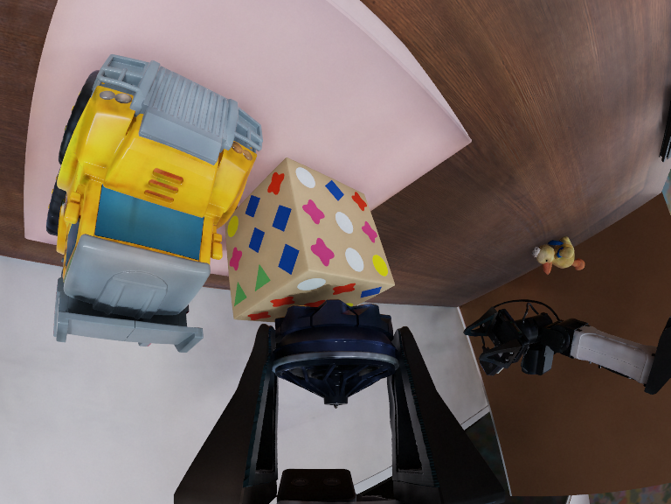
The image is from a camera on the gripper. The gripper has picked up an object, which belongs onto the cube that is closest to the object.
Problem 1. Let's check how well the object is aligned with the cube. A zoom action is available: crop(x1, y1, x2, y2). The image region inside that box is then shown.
crop(200, 100, 540, 440)
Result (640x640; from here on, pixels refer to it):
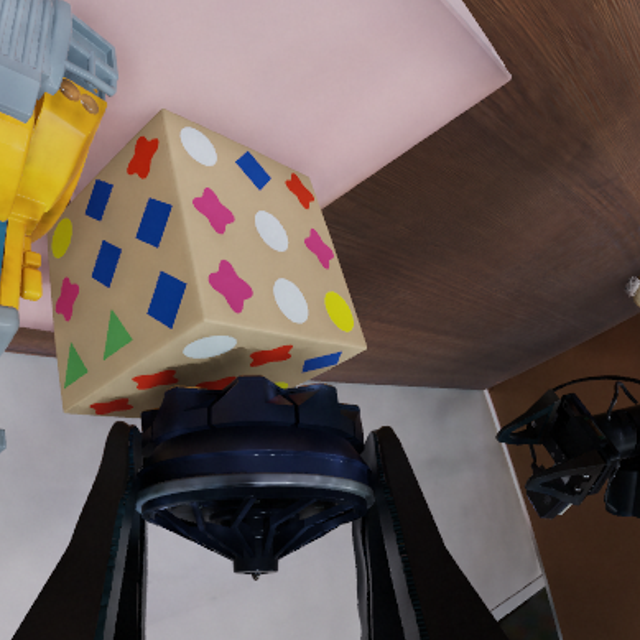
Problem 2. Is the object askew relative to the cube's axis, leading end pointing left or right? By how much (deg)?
right, 11°
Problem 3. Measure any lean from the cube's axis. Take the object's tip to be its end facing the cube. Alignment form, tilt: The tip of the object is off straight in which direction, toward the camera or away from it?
The tip is off straight by 6° away from the camera.
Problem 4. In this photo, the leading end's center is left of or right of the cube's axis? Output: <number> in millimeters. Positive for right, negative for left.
6
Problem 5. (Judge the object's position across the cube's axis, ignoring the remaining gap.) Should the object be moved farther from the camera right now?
Yes
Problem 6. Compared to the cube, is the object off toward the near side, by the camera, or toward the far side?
Toward the near side, 7 mm.
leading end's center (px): (250, 412)
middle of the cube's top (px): (217, 386)
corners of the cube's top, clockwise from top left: (62, 417), (206, 323), (370, 352), (223, 424)
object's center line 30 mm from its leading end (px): (253, 542)
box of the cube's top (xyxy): [62, 323, 370, 424]
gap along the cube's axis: 10 mm
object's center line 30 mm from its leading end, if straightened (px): (281, 540)
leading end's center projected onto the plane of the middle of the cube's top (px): (240, 371)
